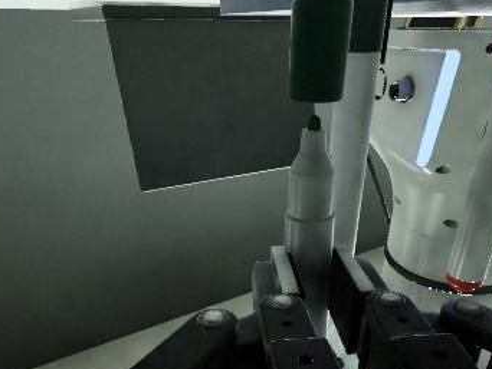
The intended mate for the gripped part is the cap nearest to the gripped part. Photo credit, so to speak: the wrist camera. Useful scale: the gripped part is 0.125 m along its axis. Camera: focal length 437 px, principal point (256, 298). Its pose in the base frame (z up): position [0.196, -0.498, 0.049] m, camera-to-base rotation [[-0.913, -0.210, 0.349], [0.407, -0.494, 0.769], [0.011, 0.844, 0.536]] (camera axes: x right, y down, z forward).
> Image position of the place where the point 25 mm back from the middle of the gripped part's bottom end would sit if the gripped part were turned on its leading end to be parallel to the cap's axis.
(310, 198)

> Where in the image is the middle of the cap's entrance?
(315, 98)

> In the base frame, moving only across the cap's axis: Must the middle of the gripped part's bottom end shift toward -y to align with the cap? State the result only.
no

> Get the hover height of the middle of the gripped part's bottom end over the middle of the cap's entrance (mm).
4.2

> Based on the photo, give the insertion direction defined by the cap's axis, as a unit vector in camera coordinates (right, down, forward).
[-0.01, -0.84, -0.54]

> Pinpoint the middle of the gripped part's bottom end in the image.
(314, 115)

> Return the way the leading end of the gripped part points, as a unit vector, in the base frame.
[0.01, 0.00, -1.00]

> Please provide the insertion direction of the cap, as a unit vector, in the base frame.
[0.00, 0.00, -1.00]

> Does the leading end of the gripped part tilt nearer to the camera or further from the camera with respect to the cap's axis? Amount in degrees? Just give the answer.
0.0°

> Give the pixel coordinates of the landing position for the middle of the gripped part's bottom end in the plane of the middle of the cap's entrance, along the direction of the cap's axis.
(315, 99)

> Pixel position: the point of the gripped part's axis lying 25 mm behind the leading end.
(311, 198)

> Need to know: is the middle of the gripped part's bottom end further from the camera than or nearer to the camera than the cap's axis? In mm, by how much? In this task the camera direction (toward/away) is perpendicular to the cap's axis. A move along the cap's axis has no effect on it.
Unclear from this view: somewhere between 4.0 mm nearer and 8.0 mm further. A closer look or another angle would help.
